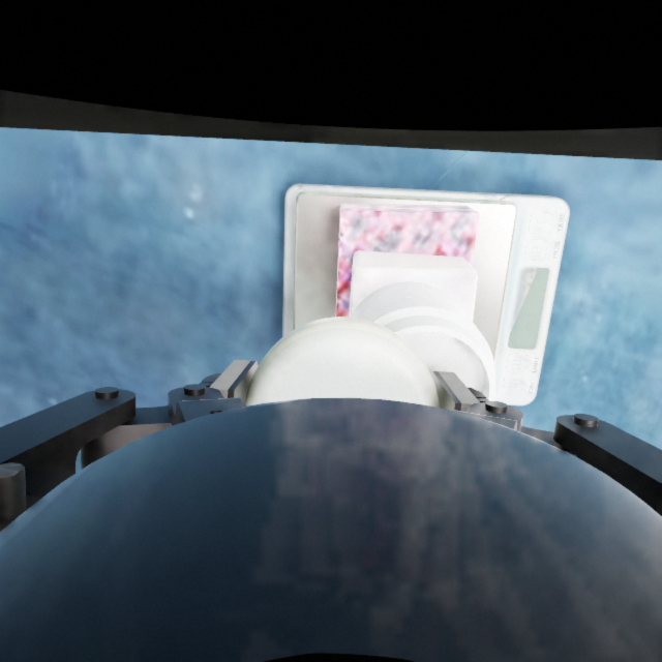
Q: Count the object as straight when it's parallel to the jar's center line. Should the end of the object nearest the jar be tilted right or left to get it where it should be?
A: right
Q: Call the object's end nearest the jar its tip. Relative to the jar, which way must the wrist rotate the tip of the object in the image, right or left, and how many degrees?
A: Right, 2 degrees
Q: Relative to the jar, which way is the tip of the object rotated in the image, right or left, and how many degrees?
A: Left, 2 degrees
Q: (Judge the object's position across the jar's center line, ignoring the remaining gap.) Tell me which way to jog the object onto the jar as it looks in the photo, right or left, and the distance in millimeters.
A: Right, 25 millimeters
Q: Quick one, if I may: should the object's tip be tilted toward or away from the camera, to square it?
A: Toward
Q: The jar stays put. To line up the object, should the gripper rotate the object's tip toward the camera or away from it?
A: Rotate the tip 9° toward the camera.
